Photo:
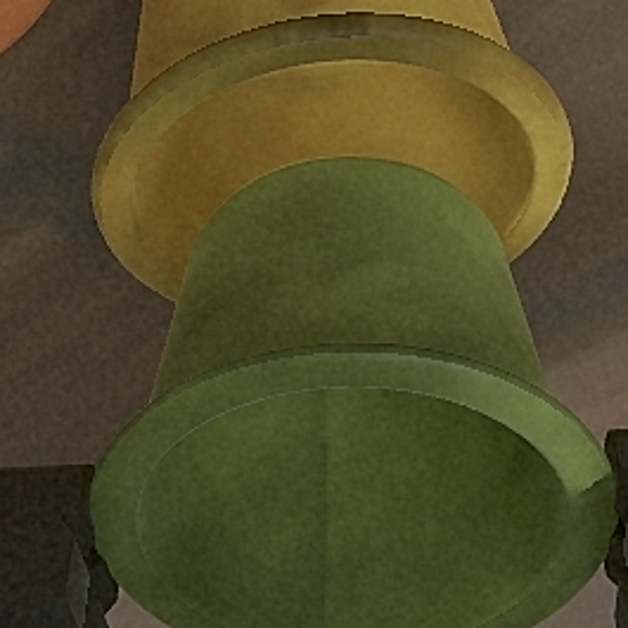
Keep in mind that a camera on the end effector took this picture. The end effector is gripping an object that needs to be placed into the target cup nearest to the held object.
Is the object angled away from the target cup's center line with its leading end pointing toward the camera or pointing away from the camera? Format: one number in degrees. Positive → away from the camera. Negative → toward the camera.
14
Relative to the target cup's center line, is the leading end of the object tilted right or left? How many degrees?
4 deg right
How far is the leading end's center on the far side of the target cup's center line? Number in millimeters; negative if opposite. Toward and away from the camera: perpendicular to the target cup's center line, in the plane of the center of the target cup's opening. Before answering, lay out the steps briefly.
Leading end at (345, 278), target cup at (332, 206)
Gap along the axis ≈ 7.9 mm
Pushed straight in, it lands at (338, 224)
Its miss has a component of 18.5 px away from the camera
Scale that way ≈ 5.13 px/mm
Offset = 18.5 / 5.13 = 3.6 mm
So: 3.6
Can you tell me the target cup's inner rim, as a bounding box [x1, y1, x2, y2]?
[131, 64, 534, 314]
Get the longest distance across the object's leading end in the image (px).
318
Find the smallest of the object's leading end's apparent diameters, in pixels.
236
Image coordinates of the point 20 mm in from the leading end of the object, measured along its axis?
(347, 405)
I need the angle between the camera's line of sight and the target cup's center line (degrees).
53
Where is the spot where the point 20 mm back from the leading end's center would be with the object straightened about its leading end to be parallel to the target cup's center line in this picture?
(362, 430)
